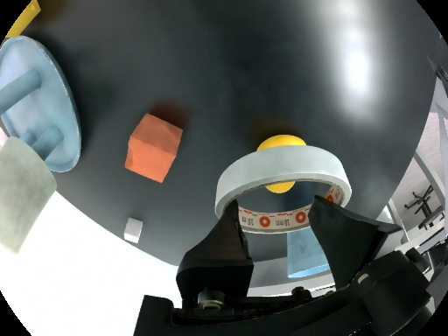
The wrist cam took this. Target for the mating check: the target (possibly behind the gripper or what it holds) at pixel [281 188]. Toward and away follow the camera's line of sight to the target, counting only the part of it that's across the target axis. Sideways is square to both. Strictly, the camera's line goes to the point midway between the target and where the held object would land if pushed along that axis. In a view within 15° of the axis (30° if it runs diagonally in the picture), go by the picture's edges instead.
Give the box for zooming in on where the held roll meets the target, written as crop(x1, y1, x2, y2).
crop(200, 70, 380, 250)
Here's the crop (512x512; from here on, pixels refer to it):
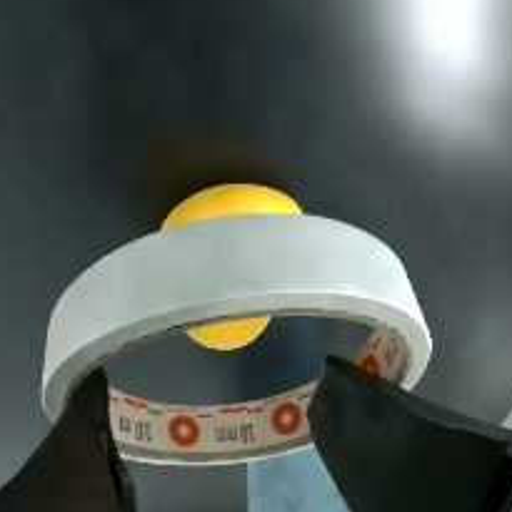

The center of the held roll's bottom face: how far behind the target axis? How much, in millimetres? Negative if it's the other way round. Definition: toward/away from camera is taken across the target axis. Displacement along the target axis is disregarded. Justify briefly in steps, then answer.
Leading end at [231, 341], target at [232, 337]
Gap along the axis ≈ 5.8 mm
Pushed straight on, it lands at [227, 323]
Its miss has a component of 14.7 px toward the viewer
Scale that way ≈ 2.31 px/mm
Offset = 14.7 / 2.31 = 6.4 mm
So: -6.4

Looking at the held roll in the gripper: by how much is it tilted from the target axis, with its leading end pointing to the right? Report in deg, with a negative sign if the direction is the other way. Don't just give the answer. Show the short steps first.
Leading end at [231, 341]
10 mm back along its center line: [236, 378]
If it were straight, that would be at [240, 375]
The difference has a component of 3.7 px to the left
At about 4.27 px/mm, that's 3.7 / 4.27 = 0.9 mm
Its tail end leans asin(0.9 / 10) = 5° that way, so its leading end points to the right
So: 5

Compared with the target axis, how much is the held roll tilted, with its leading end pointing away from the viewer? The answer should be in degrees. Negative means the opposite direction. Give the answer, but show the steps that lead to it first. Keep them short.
Leading end at [231, 341]
10 mm back along its center line: [236, 378]
If it were straight, that would be at [240, 375]
The difference has a component of 1.8 px away from the viewer
At about 2.2 px/mm, that's 1.8 / 2.2 = 0.8 mm
Its tail end leans asin(0.8 / 10) = 5° that way, so its leading end points toward the viewer
So: -5

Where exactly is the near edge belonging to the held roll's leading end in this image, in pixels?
[195, 215]

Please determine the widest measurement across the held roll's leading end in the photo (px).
361 px

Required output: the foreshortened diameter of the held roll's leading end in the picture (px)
200 px

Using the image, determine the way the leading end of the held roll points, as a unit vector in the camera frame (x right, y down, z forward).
[0.06, -0.78, 0.62]
